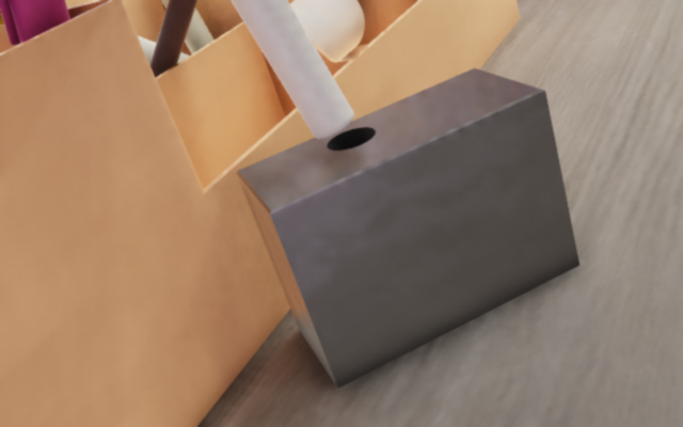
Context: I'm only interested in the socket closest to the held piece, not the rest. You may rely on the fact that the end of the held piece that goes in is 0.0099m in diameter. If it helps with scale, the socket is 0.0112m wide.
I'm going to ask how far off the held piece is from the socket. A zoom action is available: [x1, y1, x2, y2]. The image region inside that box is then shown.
[210, 0, 480, 270]
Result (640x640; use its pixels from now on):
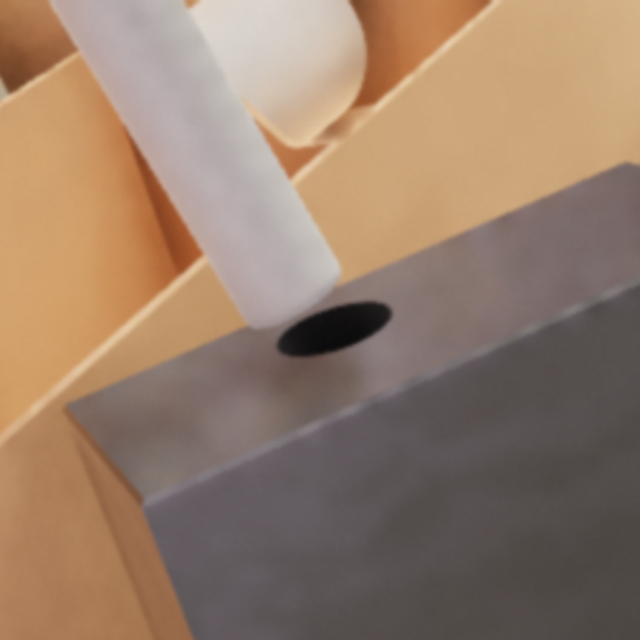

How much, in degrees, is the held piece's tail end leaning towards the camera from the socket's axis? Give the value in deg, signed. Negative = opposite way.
-9

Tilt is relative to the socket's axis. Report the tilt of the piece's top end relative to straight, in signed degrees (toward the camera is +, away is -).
-9°

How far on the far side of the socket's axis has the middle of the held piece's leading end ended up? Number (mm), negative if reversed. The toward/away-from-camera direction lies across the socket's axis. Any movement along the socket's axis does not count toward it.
-2.5

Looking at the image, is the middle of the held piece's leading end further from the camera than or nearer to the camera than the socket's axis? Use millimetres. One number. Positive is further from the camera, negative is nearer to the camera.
-2.5

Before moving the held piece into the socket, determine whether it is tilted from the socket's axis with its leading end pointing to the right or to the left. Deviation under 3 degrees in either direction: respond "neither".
right

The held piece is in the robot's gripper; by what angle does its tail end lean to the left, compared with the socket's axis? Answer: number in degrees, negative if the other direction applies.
13
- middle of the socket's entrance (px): [334, 328]
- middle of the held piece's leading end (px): [299, 304]
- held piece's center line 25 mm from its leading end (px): [153, 62]
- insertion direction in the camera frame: [0.29, 0.85, 0.43]
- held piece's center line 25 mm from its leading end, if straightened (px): [212, 40]
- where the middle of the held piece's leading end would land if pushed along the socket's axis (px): [313, 345]
